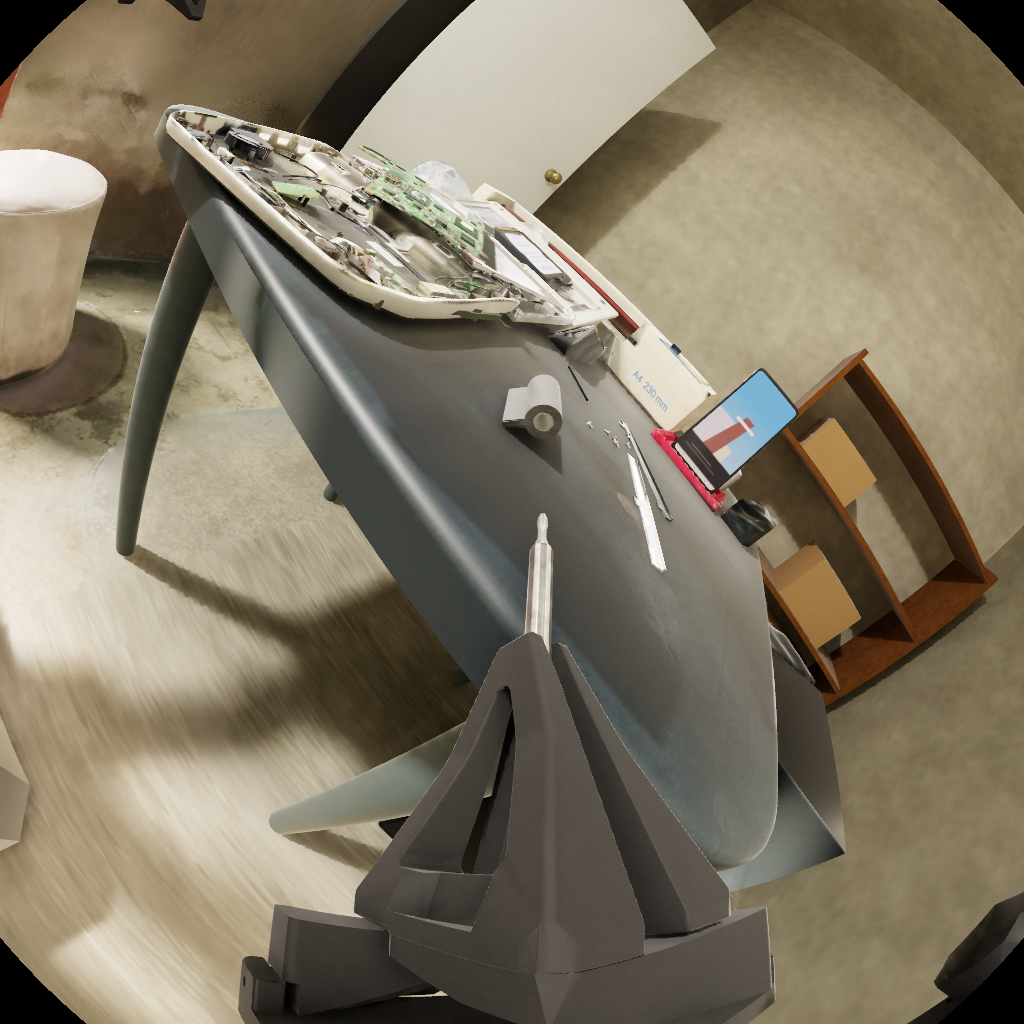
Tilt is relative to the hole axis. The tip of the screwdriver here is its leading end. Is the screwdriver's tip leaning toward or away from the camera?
It's leaning toward the camera.
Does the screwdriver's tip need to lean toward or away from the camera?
It needs to lean away from the camera.
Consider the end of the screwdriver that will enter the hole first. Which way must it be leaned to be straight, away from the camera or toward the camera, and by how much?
Away from the camera, 12°
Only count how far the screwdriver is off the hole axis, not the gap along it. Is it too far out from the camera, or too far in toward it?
Too far in toward the camera, 6.4 mm.
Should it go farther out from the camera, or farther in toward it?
Farther out from the camera, 6.4 mm.
